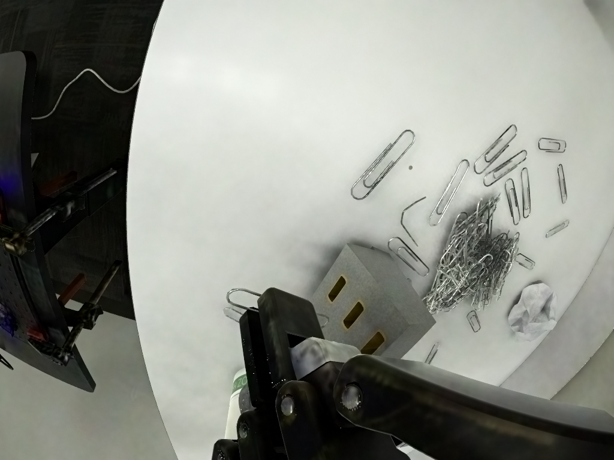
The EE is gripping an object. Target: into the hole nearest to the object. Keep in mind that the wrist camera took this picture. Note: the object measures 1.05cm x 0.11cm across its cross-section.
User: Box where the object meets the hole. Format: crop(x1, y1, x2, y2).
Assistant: crop(300, 280, 400, 380)
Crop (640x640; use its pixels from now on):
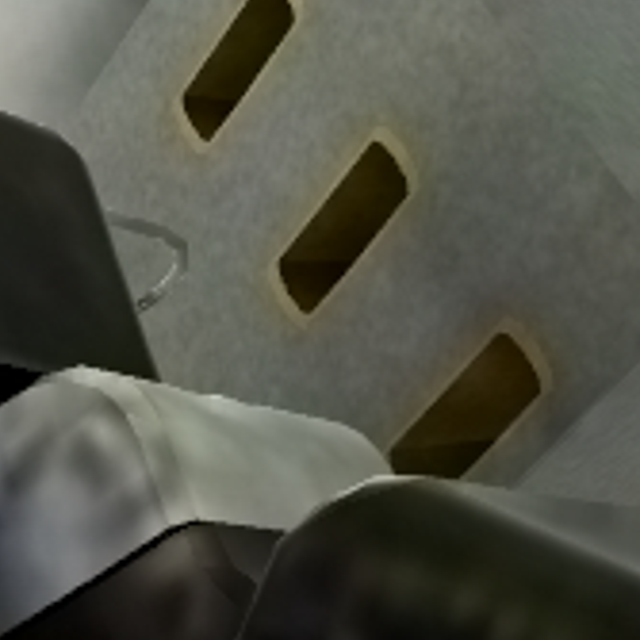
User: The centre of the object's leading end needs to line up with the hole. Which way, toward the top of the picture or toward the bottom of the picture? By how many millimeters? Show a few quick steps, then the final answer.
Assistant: Leading end at [171, 289], hole at [341, 230]
Gap along the axis ≈ 15.9 mm
Pushed straight in, it lands at [335, 290]
Its miss has a component of 60.3 px toward the bottom of the picture
Scale that way ≈ 13.0 px/mm
Offset = 60.3 / 13.0 = 4.6 mm
So: up, 4.6 mm
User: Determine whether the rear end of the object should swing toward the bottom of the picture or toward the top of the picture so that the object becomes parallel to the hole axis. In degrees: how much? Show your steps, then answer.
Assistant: Leading end at [171, 289]
10 mm back along its center line: [66, 261]
If it were straight, that would be at [54, 286]
The difference has a component of 26.2 px toward the top of the picture
At about 14.83 px/mm, that's 26.2 / 14.83 = 1.8 mm
Its rear end leans asin(1.8 / 10) = 10° that way, so its leading end points toward the bottom of the picture
So: down, 10°
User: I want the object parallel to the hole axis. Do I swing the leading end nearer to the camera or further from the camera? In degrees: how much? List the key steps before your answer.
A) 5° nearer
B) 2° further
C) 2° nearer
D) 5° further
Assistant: If it were straight, the object would be seen about 51° from end-on
It's seen about 46° from end-on
Its rear end leans 51 - 46 = 5° nearer to the camera, so its leading end points further from the camera
So: A
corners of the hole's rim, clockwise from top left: [378, 133], [415, 188], [304, 322], [272, 267]
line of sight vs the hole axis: 45°
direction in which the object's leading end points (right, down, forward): [0.74, 0.41, 0.53]
